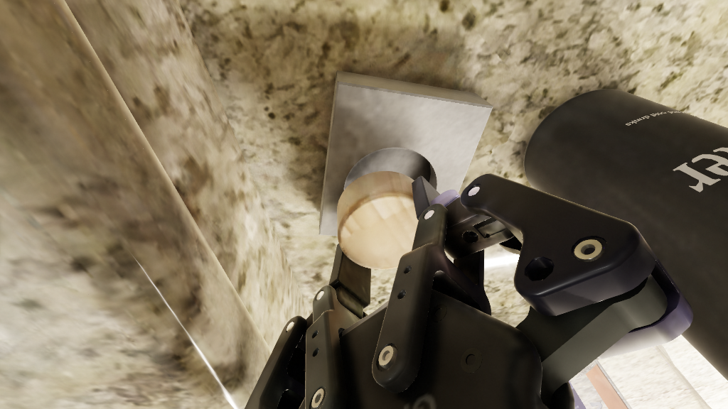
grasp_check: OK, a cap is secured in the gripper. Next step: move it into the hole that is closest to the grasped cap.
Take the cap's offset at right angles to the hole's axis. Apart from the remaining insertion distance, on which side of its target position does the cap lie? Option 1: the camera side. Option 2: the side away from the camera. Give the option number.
2
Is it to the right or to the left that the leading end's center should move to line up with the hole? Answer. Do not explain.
right
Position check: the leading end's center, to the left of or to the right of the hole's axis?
left
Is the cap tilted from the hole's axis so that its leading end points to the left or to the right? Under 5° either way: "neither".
neither
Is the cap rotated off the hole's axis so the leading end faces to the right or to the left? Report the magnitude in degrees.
0°
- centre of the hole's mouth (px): (390, 190)
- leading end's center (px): (381, 209)
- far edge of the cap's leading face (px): (390, 241)
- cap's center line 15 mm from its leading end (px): (385, 226)
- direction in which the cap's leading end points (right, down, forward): [-0.08, -0.57, 0.82]
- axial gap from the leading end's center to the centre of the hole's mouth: 9.9 mm
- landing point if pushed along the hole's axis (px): (379, 199)
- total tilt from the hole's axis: 0°
